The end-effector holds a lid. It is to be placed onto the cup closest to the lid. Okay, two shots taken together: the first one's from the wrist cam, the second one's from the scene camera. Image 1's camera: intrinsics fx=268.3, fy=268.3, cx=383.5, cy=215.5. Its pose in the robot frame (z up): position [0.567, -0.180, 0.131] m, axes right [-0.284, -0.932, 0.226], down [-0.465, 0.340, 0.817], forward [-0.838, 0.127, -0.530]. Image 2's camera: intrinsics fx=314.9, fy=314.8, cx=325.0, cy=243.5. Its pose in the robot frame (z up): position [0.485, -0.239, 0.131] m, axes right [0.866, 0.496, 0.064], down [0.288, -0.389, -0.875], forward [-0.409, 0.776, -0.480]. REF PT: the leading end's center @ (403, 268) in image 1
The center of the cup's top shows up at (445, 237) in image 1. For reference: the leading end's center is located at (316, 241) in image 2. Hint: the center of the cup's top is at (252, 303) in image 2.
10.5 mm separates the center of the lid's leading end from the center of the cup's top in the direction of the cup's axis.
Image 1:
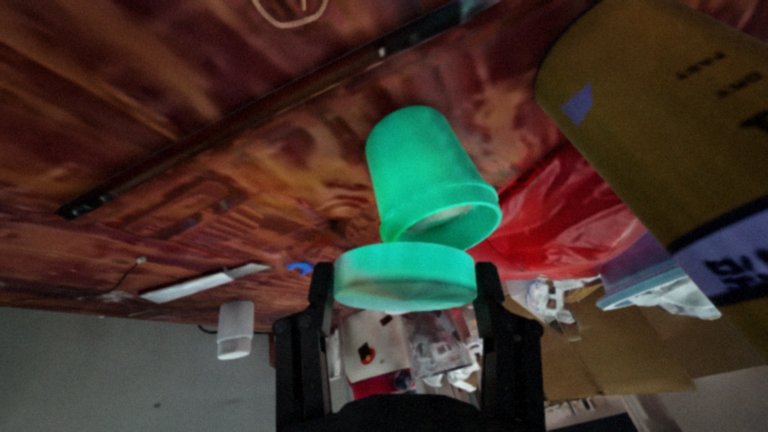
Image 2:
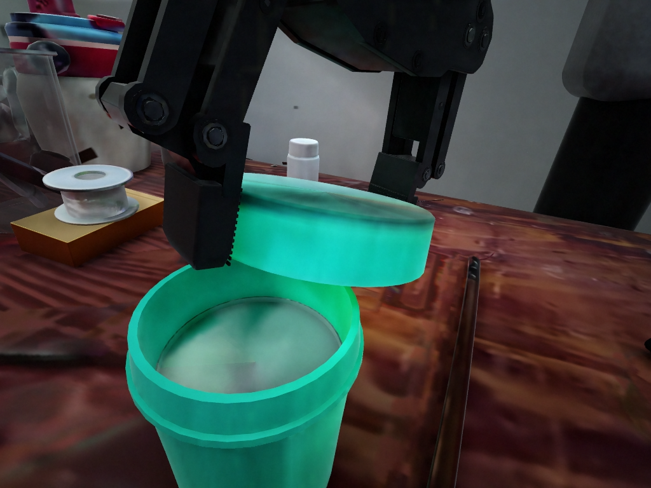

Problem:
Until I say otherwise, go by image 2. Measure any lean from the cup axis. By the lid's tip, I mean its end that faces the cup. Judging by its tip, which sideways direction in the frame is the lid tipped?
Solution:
Left
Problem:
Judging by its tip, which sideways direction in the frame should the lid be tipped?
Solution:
Right
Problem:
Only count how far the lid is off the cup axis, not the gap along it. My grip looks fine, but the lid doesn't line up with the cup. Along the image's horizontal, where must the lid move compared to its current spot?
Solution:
To the left of it.
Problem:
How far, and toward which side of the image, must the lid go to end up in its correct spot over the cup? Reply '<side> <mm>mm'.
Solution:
left 18.7mm
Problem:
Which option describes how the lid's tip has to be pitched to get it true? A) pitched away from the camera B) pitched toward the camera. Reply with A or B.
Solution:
A
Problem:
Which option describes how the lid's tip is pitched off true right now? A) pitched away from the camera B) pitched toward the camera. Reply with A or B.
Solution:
B
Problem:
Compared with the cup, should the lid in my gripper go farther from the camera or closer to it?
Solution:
It should go closer to the camera.
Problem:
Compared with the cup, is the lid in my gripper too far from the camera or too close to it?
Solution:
It's too far from the camera.
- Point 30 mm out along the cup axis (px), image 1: (468, 294)
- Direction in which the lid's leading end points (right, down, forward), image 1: [0.01, -0.88, 0.47]
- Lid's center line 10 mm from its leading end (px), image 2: (322, 209)
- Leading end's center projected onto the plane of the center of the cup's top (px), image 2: (315, 269)
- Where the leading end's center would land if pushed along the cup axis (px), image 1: (397, 248)
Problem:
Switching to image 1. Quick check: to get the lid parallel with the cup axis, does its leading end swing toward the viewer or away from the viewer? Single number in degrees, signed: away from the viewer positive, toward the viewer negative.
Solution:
1.1
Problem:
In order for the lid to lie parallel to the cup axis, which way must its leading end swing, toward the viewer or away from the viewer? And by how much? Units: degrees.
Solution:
1.1° away
